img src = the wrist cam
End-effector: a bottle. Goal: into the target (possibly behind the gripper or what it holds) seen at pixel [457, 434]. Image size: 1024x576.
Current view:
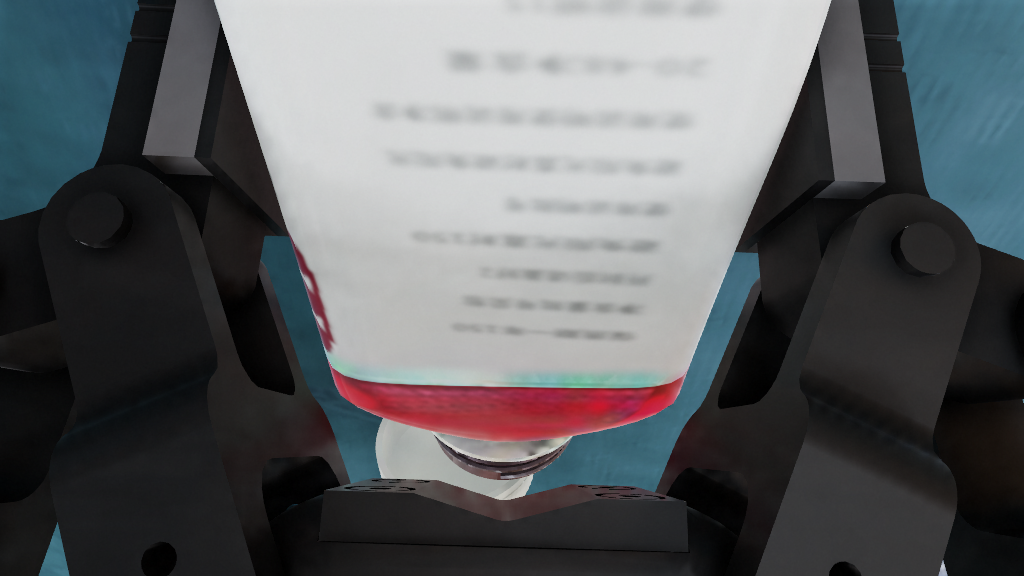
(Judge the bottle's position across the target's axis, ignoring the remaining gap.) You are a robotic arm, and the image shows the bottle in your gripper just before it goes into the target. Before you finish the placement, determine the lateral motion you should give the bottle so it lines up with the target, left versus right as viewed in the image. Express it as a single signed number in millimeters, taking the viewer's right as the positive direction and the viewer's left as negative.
-11 mm
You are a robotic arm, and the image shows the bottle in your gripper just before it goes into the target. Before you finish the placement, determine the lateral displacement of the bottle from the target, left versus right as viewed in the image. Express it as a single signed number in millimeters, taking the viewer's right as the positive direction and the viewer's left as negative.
+11 mm
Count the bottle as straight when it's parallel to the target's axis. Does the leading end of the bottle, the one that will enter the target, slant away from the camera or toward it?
away
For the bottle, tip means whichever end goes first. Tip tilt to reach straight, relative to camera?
5.1° toward the camera.
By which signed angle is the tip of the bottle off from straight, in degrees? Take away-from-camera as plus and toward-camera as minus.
+5.1°
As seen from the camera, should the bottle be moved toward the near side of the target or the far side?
far
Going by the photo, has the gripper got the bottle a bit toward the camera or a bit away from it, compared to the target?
A bit toward the camera, 1 mm.
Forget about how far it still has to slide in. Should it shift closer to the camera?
No
